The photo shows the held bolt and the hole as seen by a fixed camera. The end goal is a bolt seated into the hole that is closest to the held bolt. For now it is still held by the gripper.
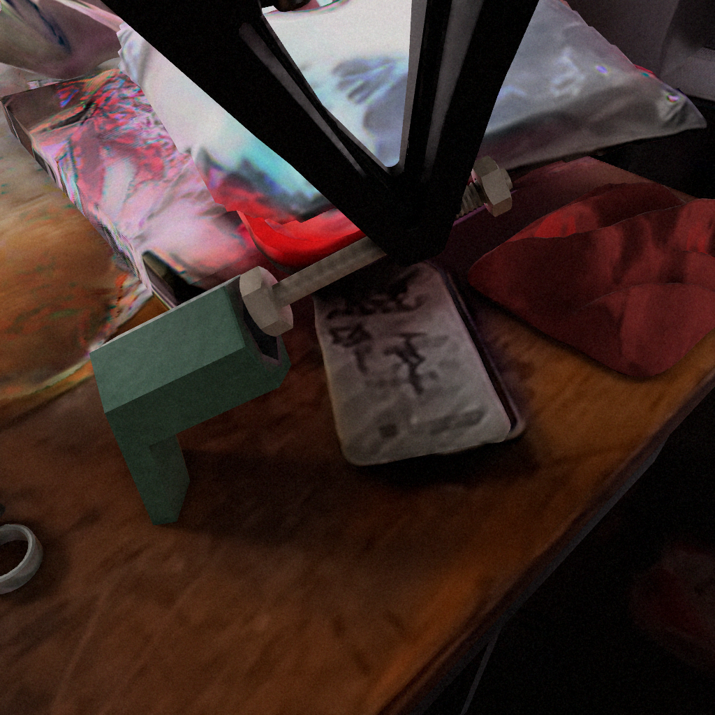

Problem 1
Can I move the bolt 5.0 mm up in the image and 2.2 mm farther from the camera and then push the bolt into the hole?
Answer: No. That move goes the wrong way. Move the bolt 5.0 mm down in the image and 2.2 mm farther from the camera. Then push it straight in.

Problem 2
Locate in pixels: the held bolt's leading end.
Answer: (255, 307)

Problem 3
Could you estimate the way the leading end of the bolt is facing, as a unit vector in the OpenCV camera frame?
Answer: [-0.89, 0.43, 0.18]

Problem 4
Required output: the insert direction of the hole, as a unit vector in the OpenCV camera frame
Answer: [-0.89, 0.40, 0.19]

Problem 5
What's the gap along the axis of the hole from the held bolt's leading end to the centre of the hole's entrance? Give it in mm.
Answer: 1.9 mm

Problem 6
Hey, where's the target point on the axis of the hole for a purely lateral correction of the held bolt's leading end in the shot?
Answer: (267, 325)

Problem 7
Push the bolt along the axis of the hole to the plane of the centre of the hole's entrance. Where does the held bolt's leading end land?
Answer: (249, 310)
